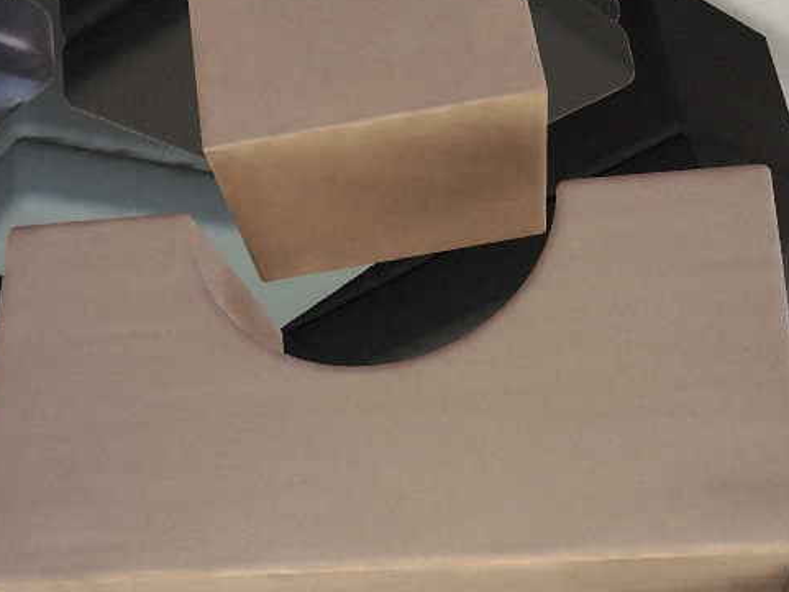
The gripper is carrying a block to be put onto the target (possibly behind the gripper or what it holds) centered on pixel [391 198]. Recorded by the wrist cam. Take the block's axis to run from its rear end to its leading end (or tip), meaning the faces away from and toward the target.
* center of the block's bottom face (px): (407,262)
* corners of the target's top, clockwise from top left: (197,151), (551,90), (550,237), (259,288)
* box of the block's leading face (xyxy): [4, 159, 771, 341]
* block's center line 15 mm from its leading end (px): (408,433)
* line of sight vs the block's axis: 68 degrees
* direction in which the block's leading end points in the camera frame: [-0.01, -0.89, 0.46]
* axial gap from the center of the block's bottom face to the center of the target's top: 7.9 mm
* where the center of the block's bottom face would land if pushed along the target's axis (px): (394,181)

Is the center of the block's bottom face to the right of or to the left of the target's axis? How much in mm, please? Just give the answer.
0.5 mm right

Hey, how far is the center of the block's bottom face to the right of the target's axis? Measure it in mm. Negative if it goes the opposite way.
0.5

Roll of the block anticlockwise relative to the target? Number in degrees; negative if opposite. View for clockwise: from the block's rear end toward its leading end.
7

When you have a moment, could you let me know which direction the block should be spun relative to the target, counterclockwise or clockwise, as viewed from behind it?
Clockwise

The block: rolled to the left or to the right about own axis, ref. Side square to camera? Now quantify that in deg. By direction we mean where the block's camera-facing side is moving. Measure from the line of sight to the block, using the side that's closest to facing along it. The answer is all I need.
11 degrees left

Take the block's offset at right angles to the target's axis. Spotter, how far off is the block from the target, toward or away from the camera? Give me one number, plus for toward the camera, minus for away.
+3.4 mm

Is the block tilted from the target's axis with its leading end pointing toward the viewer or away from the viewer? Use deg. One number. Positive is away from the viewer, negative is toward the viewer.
-1
